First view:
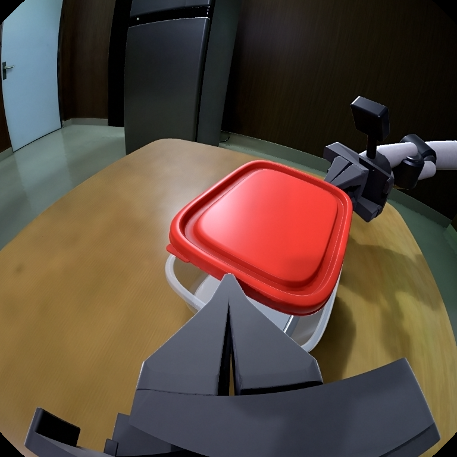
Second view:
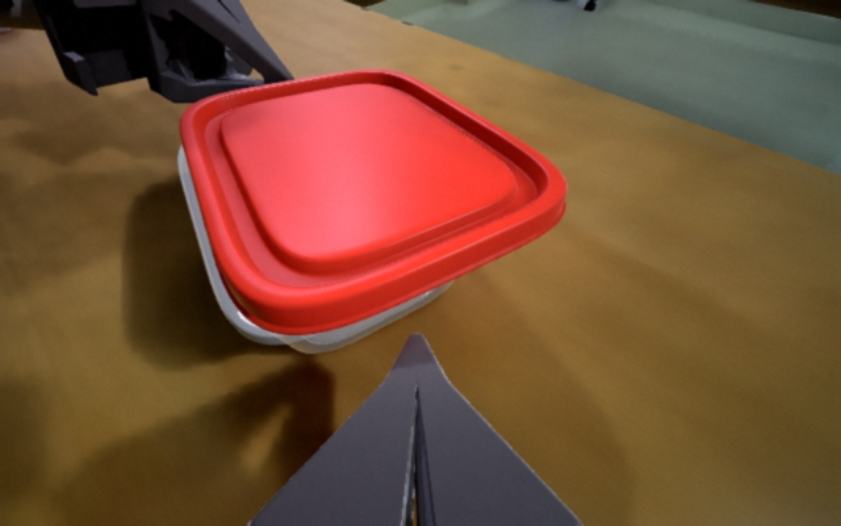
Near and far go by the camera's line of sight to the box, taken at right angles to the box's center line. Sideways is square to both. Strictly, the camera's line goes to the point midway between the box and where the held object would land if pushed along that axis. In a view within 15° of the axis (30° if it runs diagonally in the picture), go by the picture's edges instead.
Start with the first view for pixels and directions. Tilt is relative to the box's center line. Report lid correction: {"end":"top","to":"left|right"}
{"end":"top","to":"right"}

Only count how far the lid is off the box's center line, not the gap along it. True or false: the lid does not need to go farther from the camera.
True

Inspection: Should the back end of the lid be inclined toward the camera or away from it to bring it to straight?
The back end should be inclined 4.4° away from the camera.

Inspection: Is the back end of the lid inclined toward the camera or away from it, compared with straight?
The back end is inclined 4.4° toward the camera.

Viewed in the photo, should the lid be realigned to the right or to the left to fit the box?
Right
